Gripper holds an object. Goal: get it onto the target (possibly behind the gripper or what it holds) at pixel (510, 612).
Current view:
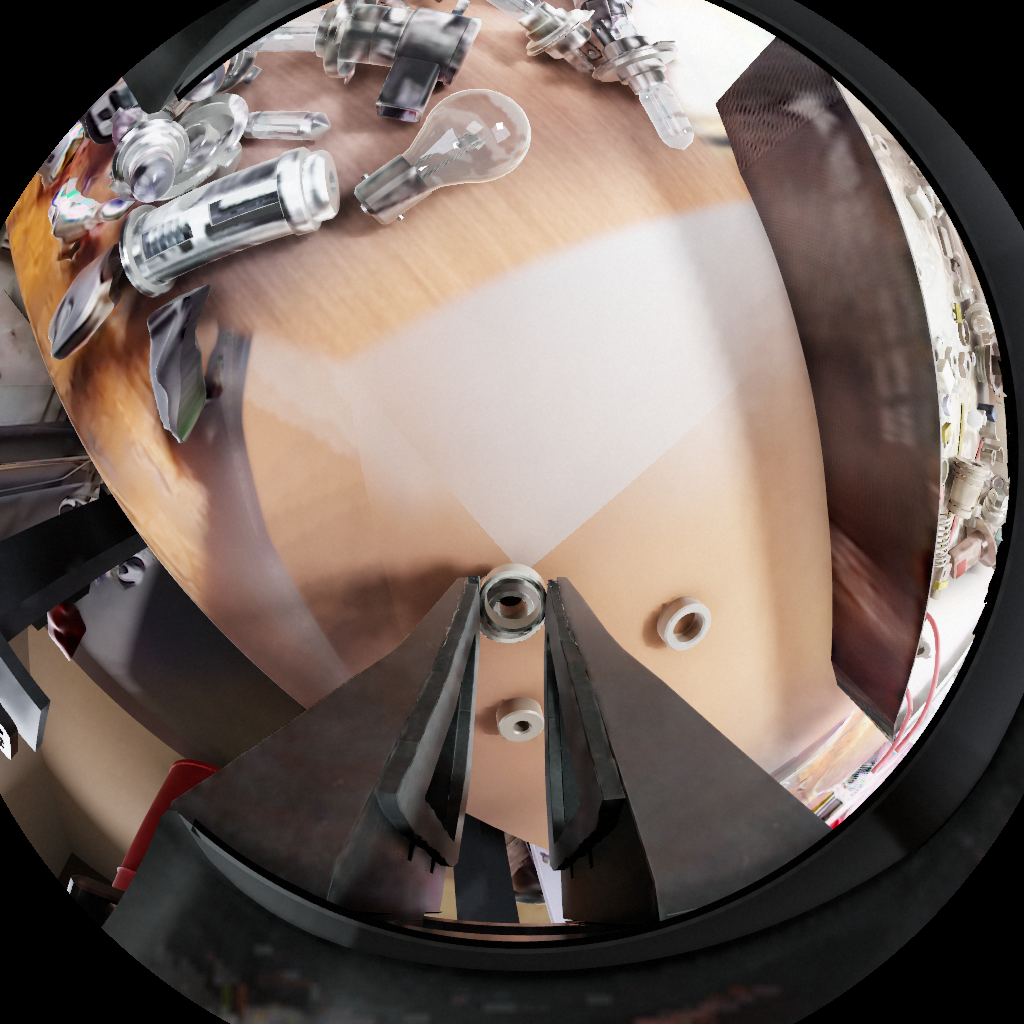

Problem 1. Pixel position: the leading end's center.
(513, 594)
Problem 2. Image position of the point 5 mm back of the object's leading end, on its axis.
(512, 601)
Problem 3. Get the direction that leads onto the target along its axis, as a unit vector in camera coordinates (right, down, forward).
[-0.14, -0.27, 0.95]
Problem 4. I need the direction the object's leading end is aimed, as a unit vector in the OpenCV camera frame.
[0.03, -0.17, 0.98]
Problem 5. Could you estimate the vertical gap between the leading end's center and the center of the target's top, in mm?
4 mm
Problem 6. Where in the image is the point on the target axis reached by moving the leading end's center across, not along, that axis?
(512, 619)
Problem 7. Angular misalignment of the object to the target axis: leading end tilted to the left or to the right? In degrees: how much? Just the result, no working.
Right, 7.9°
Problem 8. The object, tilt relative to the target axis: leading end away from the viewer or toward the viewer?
Away
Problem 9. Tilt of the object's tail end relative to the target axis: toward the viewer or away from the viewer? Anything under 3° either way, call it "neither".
Toward
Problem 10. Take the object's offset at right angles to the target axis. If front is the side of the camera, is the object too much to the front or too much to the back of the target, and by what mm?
Too much to the front, 7 mm.
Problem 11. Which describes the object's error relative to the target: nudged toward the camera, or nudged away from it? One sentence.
It's nudged toward the camera.
